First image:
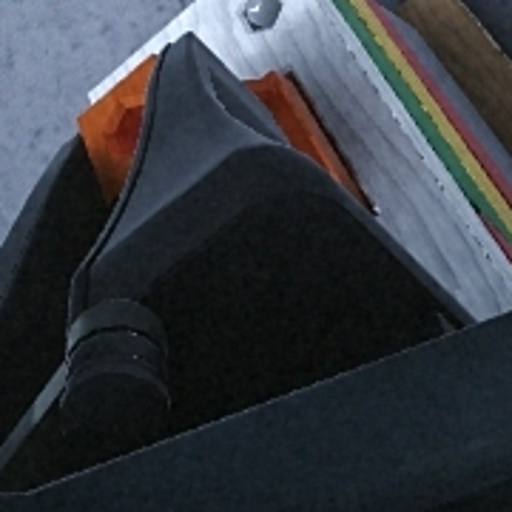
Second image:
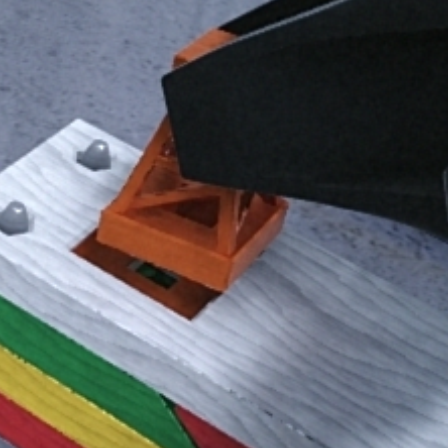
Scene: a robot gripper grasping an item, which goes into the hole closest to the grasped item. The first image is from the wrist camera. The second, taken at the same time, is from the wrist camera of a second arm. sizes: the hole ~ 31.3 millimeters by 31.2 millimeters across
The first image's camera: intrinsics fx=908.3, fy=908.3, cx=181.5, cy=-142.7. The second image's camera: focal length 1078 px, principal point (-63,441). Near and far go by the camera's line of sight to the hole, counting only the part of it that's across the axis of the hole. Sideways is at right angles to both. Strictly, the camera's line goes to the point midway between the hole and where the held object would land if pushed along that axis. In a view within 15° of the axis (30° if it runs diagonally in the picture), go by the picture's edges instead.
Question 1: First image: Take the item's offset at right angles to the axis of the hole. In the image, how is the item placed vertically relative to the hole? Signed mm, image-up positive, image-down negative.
-1.7 mm
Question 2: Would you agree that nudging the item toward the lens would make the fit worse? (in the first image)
Yes
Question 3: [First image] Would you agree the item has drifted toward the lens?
Yes
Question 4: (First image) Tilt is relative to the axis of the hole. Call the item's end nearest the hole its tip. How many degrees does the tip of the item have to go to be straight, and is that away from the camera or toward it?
2.9°, away from the camera
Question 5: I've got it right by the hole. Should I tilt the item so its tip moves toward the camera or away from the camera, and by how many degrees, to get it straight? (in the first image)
Tip away from the camera, 2.9°
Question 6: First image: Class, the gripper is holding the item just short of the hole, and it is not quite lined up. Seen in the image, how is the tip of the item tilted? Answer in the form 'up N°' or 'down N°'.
down 6.8°
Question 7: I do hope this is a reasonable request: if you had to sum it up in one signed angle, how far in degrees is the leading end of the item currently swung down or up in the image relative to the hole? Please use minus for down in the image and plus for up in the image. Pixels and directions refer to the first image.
-6.8°
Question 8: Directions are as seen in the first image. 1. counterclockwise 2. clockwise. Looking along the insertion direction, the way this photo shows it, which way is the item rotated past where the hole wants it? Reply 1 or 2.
1
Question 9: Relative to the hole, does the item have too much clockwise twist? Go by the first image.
No.
